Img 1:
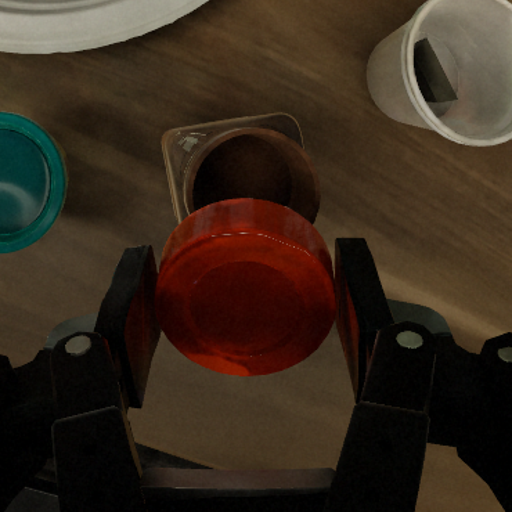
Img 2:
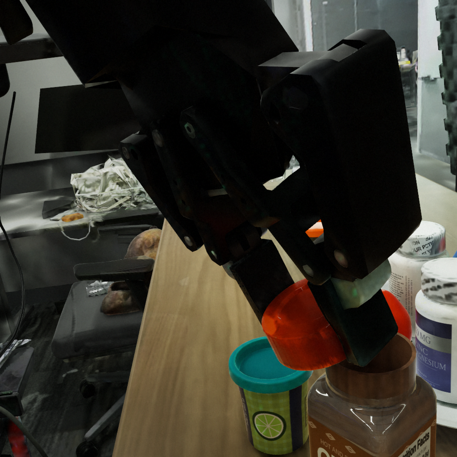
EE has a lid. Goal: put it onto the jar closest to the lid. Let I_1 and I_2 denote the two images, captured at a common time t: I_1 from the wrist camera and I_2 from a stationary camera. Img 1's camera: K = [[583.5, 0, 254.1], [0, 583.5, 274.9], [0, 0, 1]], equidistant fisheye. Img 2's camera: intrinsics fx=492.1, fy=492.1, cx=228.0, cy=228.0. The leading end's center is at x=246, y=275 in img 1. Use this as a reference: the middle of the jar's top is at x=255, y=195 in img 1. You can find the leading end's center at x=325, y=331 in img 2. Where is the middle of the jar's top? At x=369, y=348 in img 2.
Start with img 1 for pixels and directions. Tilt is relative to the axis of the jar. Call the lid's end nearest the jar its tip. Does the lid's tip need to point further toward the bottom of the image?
Yes

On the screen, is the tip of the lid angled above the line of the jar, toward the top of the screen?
Yes

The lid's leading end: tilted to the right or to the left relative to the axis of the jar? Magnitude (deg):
right, 10 degrees

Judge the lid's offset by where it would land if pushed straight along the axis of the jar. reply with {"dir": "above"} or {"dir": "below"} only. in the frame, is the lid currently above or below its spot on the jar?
{"dir": "below"}

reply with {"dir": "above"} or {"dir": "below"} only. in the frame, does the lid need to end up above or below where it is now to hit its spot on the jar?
{"dir": "above"}

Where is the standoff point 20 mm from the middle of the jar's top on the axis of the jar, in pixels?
x=269, y=205

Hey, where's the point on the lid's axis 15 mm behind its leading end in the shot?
x=245, y=310

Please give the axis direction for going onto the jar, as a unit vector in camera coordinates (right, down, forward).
[-0.17, -0.25, 0.95]

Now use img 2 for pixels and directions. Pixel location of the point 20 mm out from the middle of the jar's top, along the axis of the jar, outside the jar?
x=368, y=306

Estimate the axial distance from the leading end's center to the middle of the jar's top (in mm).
13.2 mm

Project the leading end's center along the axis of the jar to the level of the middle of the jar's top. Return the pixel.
x=326, y=360

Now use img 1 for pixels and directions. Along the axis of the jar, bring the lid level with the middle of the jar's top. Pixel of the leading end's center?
x=239, y=263

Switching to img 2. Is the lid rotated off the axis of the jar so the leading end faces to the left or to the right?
right

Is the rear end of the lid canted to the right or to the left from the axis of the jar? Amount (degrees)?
left, 20 degrees

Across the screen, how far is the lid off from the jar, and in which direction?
17.3 mm to the left

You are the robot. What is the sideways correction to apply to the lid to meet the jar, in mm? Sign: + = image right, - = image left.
+17.3 mm

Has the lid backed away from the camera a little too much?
No
